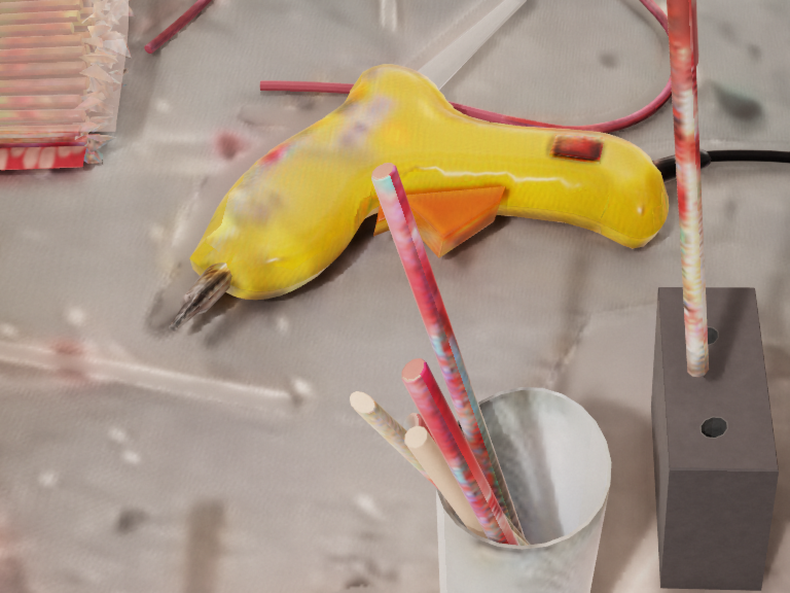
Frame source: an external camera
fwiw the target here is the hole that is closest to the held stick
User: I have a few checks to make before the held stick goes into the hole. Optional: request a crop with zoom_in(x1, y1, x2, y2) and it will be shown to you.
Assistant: zoom_in(550, 270, 790, 510)
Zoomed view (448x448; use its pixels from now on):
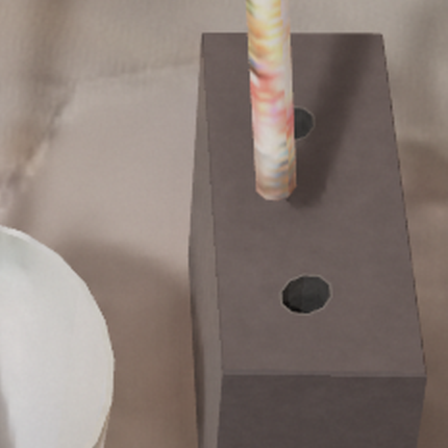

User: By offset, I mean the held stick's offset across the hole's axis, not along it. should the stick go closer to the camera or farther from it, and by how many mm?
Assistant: closer to the camera, 3.4 mm

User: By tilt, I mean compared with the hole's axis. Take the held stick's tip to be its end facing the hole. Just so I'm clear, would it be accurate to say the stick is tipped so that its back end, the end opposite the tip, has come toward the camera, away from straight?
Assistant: Yes

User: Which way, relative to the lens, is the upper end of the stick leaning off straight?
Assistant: Toward the lens

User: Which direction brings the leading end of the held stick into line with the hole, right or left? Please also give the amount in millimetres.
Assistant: right, 4.6 mm

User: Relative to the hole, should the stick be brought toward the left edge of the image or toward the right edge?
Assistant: It should be brought toward the right edge.

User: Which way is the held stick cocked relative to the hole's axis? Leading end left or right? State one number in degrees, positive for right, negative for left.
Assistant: 5

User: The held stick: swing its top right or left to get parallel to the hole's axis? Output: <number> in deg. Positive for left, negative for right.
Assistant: -5

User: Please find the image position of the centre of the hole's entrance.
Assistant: (306, 294)

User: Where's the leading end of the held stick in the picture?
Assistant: (276, 187)

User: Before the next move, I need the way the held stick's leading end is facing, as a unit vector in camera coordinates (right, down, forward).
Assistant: [0.17, 0.68, 0.71]

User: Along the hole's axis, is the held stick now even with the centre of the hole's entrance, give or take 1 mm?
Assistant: no

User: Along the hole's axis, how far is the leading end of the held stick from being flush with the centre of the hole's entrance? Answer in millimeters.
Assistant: 14.1 mm

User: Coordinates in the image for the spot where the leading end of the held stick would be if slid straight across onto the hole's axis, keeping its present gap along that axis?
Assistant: (314, 212)

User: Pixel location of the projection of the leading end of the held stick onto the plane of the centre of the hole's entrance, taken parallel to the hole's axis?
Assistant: (269, 269)
